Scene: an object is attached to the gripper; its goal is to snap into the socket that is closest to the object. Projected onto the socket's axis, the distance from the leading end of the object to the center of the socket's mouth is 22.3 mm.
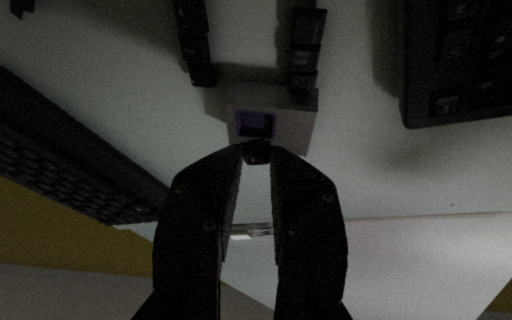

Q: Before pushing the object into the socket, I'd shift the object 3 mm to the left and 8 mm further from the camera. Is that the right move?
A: No. Tilt the object's back end 6° to the left and 5° further from the camera, pivoting on its leading end. Turn it 8° clockwise, as seen from its back end. Then make that move, and push it straight in.
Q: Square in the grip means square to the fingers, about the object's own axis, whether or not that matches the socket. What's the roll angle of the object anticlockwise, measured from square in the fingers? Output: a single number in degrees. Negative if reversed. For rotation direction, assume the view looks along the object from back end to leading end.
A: 9
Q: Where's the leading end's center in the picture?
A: x=257, y=144
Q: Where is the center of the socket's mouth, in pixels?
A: x=255, y=125
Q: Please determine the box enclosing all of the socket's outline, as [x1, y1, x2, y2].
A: [237, 111, 273, 138]
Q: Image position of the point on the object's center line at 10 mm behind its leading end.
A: x=256, y=157
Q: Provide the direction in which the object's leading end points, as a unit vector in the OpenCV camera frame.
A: [0.03, -0.77, 0.64]
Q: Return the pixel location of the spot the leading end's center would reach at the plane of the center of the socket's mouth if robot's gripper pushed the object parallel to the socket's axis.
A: x=261, y=118
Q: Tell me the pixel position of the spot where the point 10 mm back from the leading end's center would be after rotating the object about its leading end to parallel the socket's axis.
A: x=254, y=157
